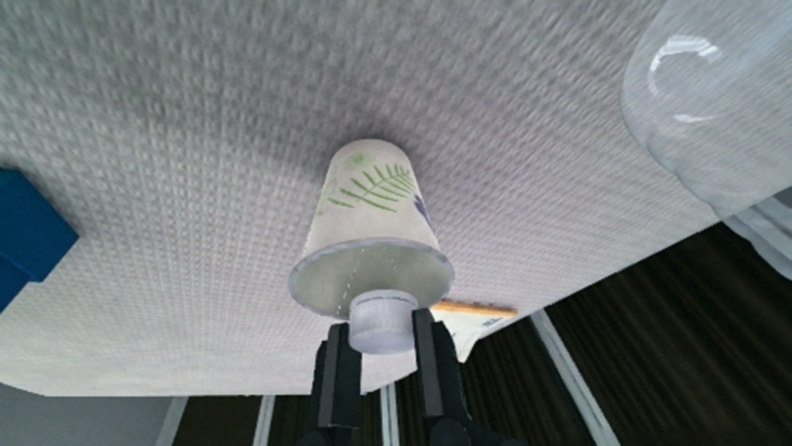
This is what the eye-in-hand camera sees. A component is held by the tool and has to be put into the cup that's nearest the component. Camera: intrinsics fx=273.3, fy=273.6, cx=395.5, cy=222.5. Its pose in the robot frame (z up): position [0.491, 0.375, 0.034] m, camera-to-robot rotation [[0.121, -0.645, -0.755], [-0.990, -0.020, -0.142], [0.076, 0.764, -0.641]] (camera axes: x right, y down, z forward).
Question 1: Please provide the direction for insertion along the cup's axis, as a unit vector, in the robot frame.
[0.00, 0.00, -1.00]

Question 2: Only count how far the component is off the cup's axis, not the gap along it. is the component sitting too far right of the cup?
yes

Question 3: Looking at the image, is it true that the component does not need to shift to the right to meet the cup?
Yes

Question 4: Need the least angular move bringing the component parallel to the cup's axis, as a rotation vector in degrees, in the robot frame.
[2, -2, 0]

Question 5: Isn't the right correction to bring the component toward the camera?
Yes

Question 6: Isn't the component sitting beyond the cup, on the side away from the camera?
Yes

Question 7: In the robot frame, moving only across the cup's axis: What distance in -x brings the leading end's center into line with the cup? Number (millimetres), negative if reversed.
-13

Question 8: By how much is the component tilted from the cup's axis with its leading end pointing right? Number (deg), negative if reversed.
2.1

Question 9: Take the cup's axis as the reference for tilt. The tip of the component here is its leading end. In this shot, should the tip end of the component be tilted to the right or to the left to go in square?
It should be tilted to the left.

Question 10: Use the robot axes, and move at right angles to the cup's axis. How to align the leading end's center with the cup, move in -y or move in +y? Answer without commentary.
+y
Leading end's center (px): x=384, y=305
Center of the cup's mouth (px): x=376, y=291
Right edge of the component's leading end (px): x=417, y=304
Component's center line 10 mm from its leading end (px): x=384, y=326
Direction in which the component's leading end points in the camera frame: [-0.04, -0.74, 0.67]
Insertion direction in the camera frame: [-0.08, -0.76, 0.64]
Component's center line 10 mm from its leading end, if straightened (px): x=385, y=326
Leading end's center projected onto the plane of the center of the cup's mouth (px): x=384, y=303
